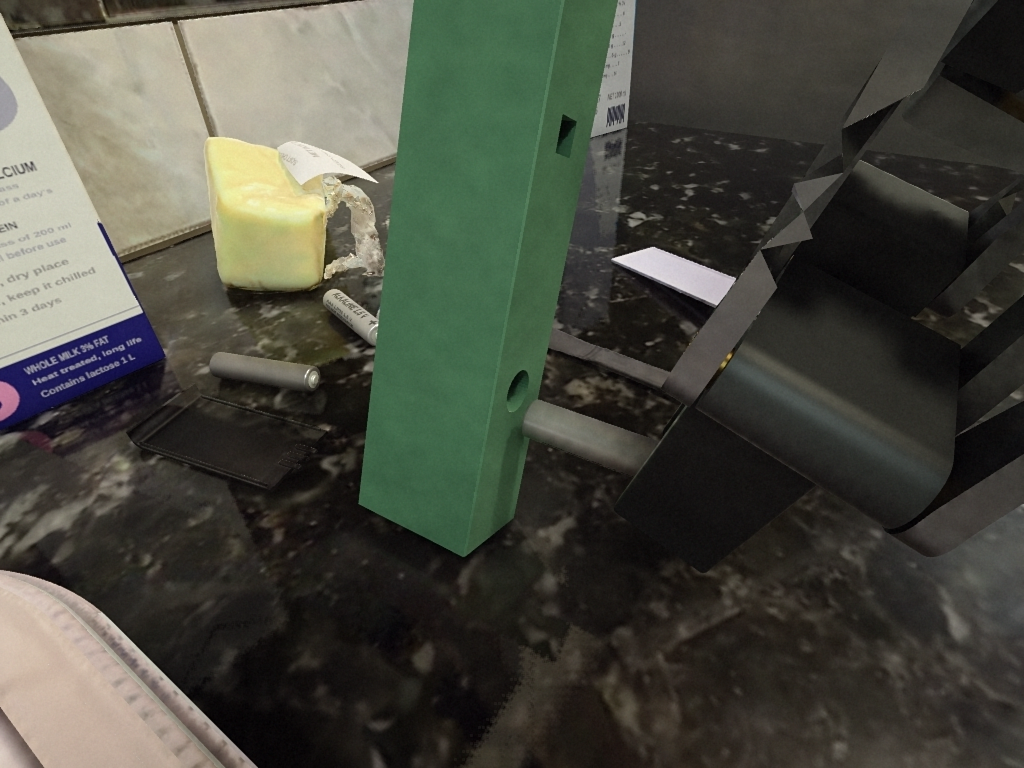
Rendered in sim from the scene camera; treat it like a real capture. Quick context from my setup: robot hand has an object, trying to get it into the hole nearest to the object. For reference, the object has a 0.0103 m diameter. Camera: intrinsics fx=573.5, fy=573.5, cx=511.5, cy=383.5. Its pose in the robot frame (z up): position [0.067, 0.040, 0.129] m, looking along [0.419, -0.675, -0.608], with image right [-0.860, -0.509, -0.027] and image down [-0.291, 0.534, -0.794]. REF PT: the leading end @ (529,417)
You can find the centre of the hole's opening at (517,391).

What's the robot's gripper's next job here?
Move the object 5.3 mm up in the image and 5.2 mm closer to the camera. Then guide it straight in.
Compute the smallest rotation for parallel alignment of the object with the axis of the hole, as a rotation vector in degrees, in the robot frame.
[0, 0, 0]
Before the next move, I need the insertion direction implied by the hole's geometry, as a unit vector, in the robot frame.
[1.00, 0.00, 0.00]
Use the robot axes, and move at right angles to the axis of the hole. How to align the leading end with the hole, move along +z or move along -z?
+z
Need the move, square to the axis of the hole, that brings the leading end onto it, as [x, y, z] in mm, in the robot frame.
[0.0, 0.1, 7.5]
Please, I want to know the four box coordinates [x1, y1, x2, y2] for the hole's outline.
[506, 370, 528, 412]
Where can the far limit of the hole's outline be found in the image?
(526,394)
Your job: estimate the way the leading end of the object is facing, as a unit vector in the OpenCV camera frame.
[-0.86, -0.29, 0.42]
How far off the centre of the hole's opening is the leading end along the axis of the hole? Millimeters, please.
3.2 mm
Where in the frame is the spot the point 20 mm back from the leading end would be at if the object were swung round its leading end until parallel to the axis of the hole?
(600,442)
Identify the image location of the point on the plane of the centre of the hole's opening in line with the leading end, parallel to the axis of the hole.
(518,413)
